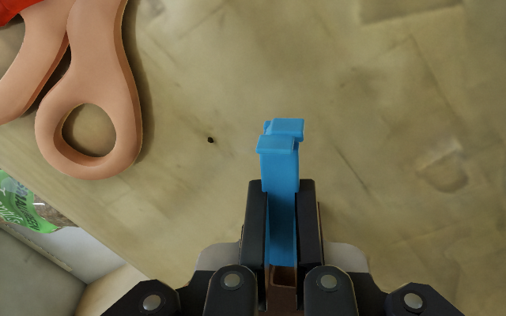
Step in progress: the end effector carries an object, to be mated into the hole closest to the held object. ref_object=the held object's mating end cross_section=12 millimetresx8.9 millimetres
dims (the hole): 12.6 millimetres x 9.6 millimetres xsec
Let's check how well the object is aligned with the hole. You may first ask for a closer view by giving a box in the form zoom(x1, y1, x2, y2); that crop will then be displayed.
zoom(220, 166, 370, 316)
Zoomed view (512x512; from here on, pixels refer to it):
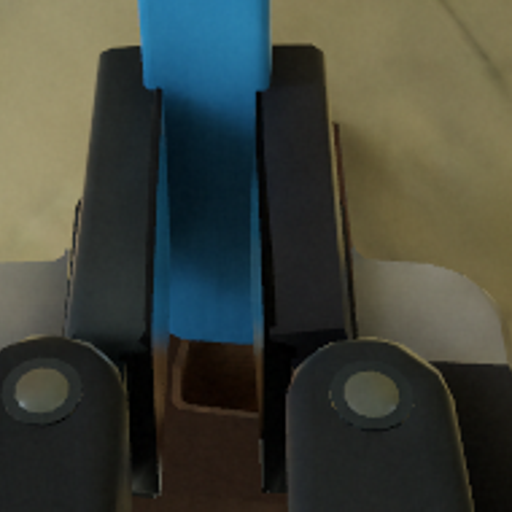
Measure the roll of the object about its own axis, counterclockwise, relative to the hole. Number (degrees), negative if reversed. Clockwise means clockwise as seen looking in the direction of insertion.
-6
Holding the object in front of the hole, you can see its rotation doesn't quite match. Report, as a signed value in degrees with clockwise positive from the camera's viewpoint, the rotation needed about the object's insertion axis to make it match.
-6 degrees
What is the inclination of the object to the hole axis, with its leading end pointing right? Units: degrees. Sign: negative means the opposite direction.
+11
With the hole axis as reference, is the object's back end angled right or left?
left
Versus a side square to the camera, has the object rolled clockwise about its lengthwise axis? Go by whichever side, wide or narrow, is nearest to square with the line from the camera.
yes
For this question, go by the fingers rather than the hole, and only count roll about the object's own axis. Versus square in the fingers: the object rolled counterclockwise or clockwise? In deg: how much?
clockwise, 5°
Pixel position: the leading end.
x=220, y=313
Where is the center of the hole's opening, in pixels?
x=236, y=374
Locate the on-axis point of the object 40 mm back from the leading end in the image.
x=208, y=30
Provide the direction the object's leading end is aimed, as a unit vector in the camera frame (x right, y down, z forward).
[0.07, 0.81, 0.58]
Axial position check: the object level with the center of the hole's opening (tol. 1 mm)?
no
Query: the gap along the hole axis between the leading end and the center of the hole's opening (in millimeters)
8.0 mm
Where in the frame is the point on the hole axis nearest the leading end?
x=248, y=329
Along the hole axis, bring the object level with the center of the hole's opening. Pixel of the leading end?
x=209, y=359
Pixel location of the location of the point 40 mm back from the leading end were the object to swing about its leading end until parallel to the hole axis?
x=288, y=36
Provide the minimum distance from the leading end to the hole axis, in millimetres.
3.5 mm
